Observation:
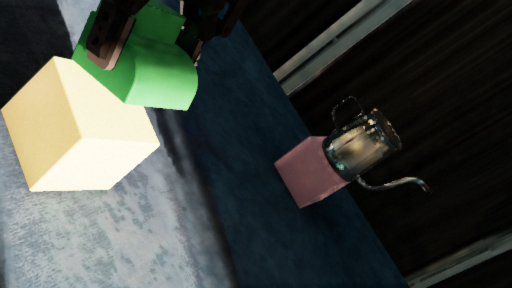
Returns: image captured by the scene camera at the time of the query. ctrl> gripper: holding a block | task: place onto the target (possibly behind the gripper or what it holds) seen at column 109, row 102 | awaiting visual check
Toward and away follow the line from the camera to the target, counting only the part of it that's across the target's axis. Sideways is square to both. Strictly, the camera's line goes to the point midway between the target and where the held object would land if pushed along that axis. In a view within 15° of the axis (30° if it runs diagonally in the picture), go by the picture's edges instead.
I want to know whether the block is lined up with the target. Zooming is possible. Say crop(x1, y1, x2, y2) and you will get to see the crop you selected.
crop(20, 0, 240, 220)
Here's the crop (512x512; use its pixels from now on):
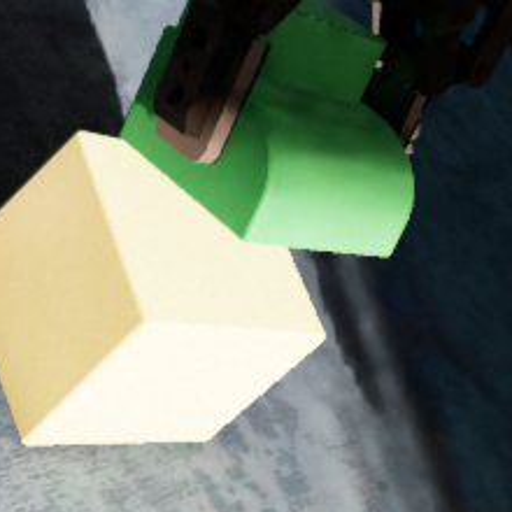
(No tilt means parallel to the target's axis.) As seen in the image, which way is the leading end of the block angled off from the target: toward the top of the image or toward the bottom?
bottom
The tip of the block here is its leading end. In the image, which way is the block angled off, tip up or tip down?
Tip down
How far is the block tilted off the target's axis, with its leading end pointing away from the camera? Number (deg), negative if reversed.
-16
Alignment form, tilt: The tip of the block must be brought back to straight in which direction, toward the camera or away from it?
The tip must be brought back 16° away from the camera.
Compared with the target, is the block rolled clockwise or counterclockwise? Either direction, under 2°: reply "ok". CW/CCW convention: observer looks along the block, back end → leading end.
counterclockwise
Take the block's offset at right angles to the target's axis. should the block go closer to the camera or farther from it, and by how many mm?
farther from the camera, 2 mm
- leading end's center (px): (258, 200)
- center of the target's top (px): (207, 237)
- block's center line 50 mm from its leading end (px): (328, 51)
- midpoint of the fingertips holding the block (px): (275, 164)
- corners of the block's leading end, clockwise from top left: (107, 134), (270, 165), (395, 259), (244, 244)
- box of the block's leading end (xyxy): [107, 134, 395, 259]
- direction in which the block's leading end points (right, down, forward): [-0.48, 0.84, 0.26]
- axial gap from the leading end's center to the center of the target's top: 25 mm
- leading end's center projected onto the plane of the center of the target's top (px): (210, 245)
